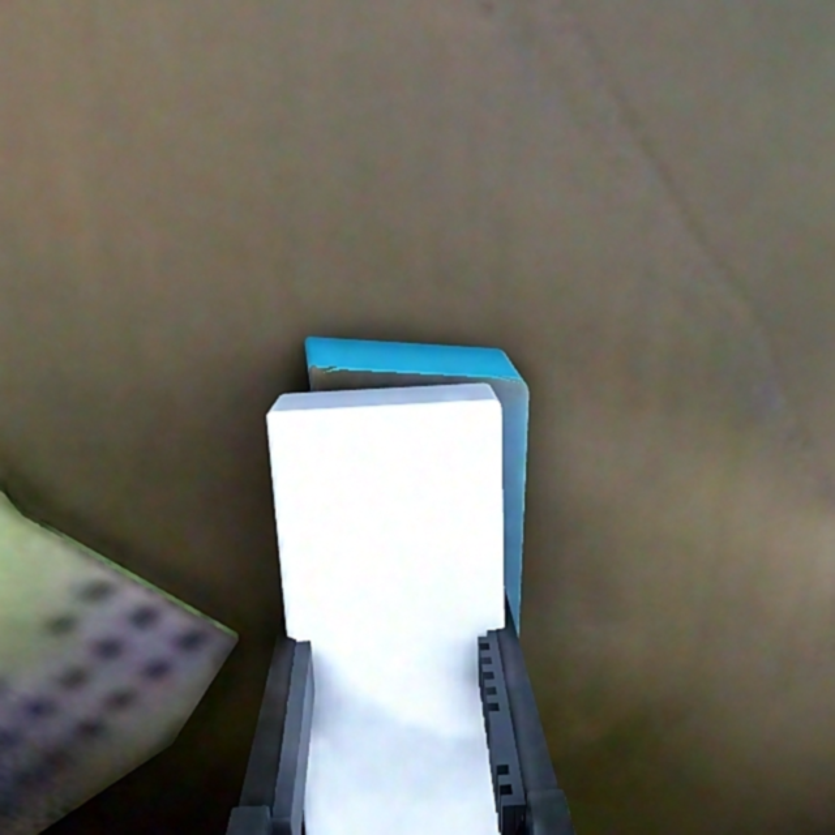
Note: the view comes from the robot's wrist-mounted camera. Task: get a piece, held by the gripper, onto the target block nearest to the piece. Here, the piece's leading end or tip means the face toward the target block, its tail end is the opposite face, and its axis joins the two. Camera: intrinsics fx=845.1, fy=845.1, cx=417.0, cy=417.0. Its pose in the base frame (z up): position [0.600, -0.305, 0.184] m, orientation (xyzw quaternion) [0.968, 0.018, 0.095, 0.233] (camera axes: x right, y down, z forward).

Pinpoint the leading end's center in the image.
(398, 614)
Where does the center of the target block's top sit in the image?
(429, 566)
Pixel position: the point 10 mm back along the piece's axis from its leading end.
(398, 635)
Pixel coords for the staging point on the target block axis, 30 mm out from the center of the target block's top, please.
(454, 650)
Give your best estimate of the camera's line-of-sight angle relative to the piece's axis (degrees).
26.0
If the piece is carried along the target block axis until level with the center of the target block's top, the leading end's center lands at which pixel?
(388, 569)
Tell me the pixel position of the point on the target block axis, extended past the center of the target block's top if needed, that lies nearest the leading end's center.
(442, 611)
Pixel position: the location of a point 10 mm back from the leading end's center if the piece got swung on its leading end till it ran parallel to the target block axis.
(405, 644)
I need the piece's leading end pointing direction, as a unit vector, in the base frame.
[0.17, -0.24, -0.96]
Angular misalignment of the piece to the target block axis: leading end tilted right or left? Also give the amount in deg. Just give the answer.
5.3° right
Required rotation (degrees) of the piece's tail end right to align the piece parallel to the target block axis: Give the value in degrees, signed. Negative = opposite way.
5.3
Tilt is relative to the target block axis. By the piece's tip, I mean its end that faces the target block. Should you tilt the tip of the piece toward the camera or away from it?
toward
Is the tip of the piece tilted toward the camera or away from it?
away
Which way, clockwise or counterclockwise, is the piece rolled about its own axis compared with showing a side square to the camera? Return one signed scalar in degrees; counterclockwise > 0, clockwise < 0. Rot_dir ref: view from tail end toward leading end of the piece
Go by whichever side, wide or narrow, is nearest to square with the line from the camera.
3.0
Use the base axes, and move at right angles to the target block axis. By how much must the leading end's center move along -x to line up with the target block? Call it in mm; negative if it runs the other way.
-10.3
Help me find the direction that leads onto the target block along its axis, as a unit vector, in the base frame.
[0.00, 0.00, -1.00]
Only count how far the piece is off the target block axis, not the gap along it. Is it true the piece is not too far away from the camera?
Yes
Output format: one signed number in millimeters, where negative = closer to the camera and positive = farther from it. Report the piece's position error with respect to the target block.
-2.6
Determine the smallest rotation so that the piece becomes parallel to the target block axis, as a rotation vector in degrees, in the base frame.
[14, 10, 0]
